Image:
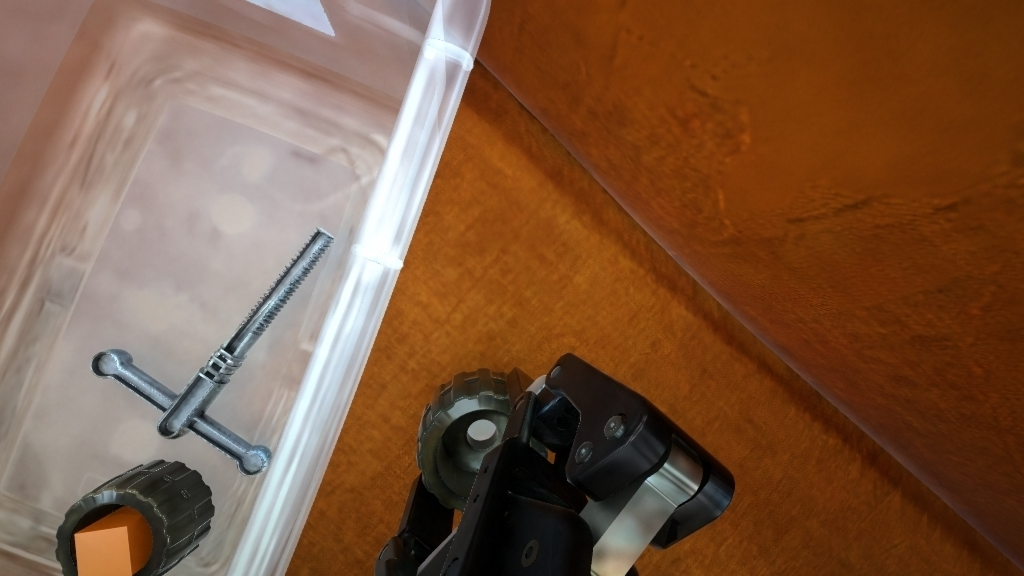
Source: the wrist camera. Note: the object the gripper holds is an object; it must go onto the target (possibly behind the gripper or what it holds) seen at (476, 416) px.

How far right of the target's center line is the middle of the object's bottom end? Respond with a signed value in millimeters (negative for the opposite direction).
3.6

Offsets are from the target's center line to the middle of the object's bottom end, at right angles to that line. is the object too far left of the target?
no

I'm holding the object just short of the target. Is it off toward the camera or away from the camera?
It's off away from the camera.

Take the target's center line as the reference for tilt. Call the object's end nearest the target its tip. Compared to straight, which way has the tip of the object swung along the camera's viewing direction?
Toward the camera
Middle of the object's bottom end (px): (481, 425)
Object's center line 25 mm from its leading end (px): (483, 450)
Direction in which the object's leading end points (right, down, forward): [-0.12, -0.09, 0.99]
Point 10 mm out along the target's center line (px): (474, 423)
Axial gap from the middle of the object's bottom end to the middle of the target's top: 5.5 mm
